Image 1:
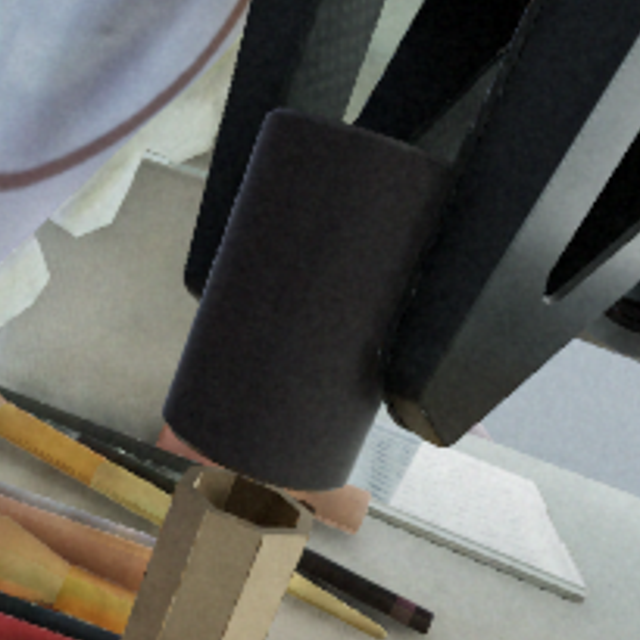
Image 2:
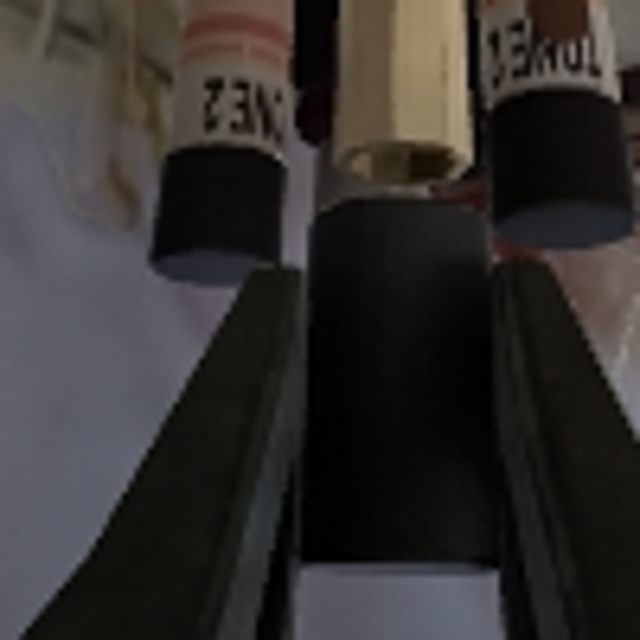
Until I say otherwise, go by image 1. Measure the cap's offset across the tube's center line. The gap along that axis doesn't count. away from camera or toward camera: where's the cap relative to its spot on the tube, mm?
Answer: toward camera, 1 mm
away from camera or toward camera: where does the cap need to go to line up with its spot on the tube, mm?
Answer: away from camera, 1 mm
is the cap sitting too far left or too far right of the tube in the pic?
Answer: too far left
